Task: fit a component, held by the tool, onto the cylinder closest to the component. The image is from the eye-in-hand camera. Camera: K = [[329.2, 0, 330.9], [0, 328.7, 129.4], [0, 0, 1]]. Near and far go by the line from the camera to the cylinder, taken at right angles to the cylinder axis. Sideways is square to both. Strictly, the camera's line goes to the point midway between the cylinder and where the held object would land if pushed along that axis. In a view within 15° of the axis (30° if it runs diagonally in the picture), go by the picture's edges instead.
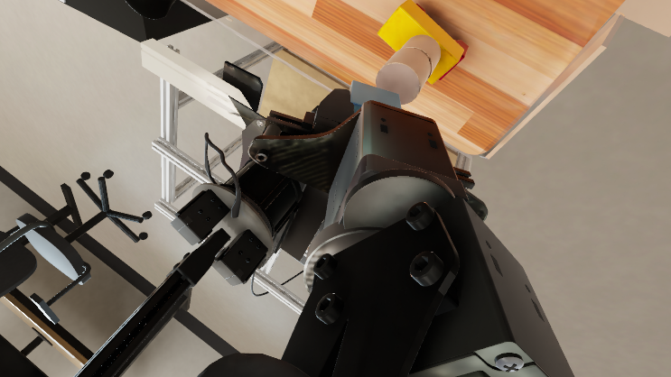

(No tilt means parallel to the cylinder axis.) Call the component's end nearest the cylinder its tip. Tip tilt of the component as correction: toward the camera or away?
As correction, the tip should be tilted 11° toward the camera.

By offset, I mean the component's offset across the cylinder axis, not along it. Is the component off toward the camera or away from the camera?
away from the camera

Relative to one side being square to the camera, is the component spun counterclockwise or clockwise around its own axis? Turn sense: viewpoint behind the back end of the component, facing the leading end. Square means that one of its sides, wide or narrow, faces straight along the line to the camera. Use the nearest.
clockwise

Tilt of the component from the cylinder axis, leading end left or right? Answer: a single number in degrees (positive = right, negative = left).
-17

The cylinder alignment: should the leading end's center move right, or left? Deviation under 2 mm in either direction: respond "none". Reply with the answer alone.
right
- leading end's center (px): (367, 107)
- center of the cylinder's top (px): (397, 84)
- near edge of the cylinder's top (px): (410, 67)
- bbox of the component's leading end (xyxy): [337, 79, 399, 134]
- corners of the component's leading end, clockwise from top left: (352, 79), (399, 93), (381, 134), (337, 121)
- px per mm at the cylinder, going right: 1.6
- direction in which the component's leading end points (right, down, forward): [0.10, -0.53, 0.84]
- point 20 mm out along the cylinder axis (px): (387, 98)
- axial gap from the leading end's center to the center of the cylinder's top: 0.022 m
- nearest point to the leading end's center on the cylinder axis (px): (386, 99)
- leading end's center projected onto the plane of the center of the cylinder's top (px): (379, 92)
